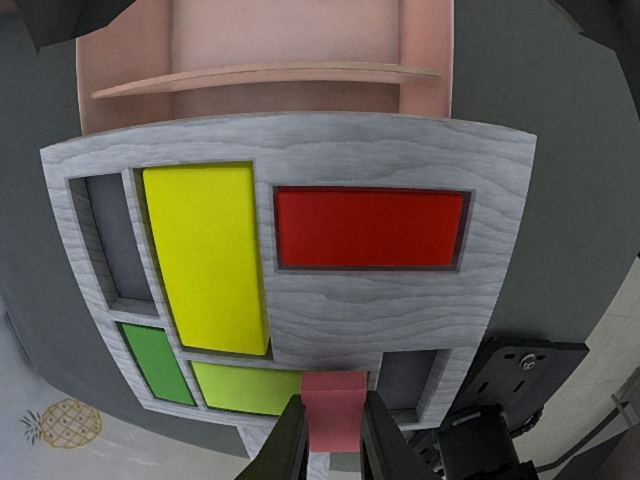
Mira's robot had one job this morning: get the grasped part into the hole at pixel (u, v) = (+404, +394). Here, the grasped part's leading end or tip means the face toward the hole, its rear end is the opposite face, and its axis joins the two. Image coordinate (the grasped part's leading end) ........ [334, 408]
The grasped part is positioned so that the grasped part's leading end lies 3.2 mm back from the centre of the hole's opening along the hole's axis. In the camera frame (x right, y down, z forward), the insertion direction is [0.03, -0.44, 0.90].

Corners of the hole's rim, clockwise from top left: [382, 352], [451, 349], [419, 424], [366, 427]
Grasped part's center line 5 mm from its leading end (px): [334, 420]
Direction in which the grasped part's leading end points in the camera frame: [0.02, -0.44, 0.90]
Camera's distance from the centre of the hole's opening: 11.5 cm
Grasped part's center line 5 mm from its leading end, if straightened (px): [334, 420]
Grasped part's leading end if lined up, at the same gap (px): [406, 402]
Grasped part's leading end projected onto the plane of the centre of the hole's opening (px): [334, 401]
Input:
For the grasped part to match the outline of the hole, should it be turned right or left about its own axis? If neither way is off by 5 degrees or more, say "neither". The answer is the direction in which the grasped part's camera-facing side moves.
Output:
neither
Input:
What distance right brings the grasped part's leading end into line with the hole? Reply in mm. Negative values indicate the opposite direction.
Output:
24.9
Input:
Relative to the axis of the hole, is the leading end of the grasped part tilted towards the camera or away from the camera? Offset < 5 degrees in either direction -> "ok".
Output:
ok
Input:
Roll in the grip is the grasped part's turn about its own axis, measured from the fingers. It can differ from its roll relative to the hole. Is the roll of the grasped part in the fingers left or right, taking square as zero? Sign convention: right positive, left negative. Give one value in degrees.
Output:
-1
